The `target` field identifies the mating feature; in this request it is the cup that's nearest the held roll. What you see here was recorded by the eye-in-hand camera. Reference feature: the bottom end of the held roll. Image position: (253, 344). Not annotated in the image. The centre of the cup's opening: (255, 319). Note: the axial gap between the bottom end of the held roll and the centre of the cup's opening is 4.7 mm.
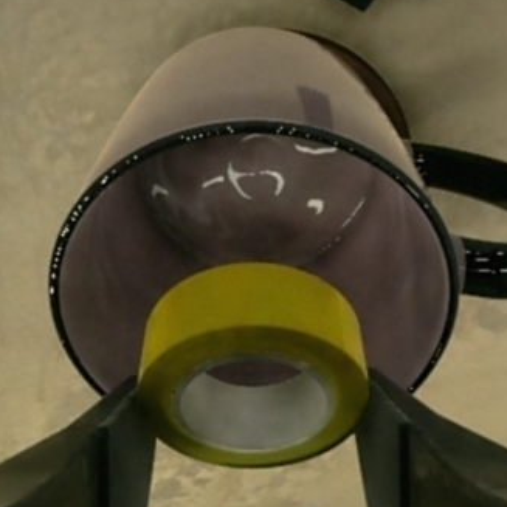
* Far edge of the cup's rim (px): (254, 446)
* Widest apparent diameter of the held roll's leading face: 214 px
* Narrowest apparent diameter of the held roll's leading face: 147 px
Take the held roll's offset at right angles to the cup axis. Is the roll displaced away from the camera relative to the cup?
Yes
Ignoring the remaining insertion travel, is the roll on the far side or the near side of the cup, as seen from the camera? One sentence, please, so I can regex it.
It is on the far side.
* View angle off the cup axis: 37°
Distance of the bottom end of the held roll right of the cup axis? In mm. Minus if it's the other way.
-0.4
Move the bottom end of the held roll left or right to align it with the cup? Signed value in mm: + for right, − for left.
+0.4
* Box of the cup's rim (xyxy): [61, 134, 447, 445]
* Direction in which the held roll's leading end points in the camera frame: [-0.02, -0.74, 0.68]
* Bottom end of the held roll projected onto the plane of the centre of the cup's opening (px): (253, 331)
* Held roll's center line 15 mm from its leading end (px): (253, 397)
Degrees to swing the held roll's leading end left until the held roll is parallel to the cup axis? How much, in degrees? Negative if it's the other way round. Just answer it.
-1
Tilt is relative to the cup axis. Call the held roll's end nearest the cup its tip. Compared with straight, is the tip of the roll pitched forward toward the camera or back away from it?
The tip is pitched forward toward the camera.
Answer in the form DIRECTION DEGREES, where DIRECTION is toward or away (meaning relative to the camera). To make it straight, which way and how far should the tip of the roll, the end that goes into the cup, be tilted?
away 8
